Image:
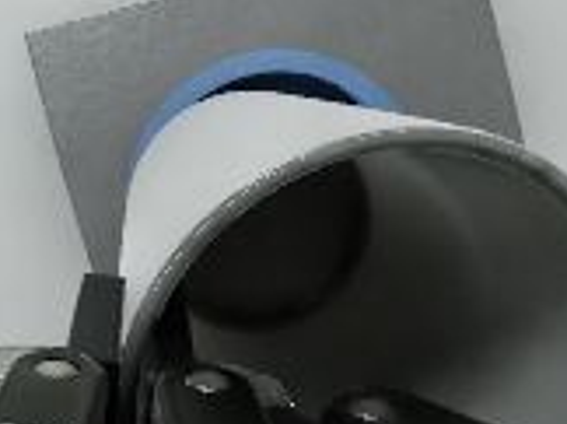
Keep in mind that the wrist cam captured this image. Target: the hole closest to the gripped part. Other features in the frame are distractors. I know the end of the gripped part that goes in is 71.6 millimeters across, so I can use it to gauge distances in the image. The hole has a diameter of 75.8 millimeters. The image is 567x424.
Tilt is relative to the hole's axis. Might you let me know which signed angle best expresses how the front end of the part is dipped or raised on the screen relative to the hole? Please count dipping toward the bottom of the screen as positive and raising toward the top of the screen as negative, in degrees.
-2°

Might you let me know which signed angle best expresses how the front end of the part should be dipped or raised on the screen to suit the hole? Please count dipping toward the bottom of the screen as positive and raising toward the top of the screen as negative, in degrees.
+2°
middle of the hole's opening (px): (280, 202)
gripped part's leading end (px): (250, 212)
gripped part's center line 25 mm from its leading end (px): (267, 235)
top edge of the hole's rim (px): (279, 71)
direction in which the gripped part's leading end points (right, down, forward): [-0.26, -0.02, 0.96]
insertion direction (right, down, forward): [-0.19, 0.02, 0.98]

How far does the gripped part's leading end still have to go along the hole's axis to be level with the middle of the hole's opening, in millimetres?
Hard to tell when looking along the axis: about 0 to 25 mm. A side view would settle it.
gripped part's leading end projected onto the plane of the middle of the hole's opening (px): (248, 209)
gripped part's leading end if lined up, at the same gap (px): (282, 205)
